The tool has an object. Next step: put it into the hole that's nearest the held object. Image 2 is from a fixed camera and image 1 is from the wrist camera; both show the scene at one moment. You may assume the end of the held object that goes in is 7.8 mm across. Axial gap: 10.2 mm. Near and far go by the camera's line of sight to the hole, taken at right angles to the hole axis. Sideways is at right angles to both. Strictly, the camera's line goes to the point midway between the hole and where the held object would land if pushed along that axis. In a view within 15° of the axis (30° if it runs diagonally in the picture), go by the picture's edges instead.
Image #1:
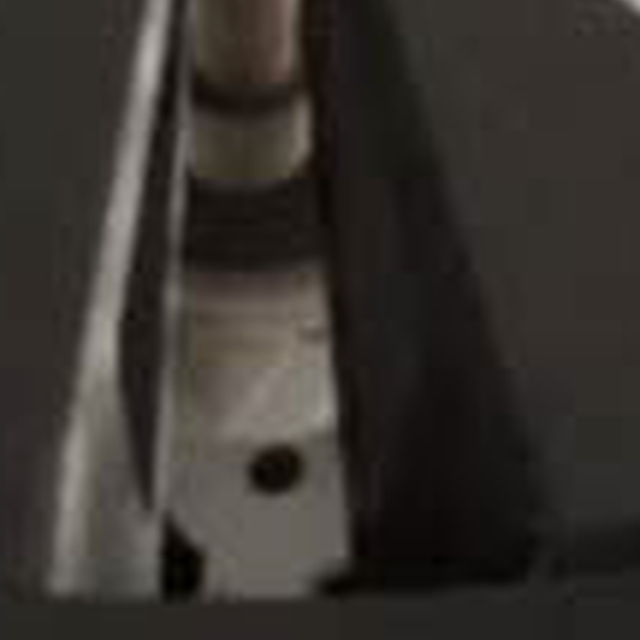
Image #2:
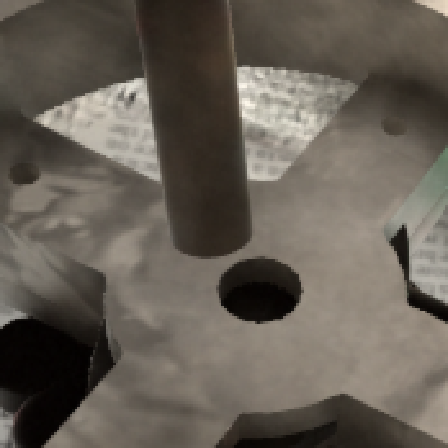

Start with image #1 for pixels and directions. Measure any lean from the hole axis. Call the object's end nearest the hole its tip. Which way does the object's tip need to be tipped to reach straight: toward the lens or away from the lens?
Away from the lens, by 5°.
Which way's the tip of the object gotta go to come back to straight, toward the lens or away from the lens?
Away
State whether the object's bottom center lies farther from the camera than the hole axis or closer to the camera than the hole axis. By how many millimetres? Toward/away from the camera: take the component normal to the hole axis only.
Farther, 5 mm
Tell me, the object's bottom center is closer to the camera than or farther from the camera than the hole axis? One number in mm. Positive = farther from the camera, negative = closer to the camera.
5
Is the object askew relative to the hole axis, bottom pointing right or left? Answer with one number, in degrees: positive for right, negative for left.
-13
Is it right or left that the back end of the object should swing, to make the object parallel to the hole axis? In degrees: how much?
Left, 13°
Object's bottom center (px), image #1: [240, 422]
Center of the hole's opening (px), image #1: [273, 466]
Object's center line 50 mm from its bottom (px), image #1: [241, 223]
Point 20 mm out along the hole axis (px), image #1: [250, 432]
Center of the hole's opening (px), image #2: [260, 289]
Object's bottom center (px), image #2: [212, 232]
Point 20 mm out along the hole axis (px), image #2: [266, 161]
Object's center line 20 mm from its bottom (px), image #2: [189, 57]
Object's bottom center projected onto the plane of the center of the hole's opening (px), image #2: [211, 295]
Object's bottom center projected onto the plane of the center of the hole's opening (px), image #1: [252, 439]
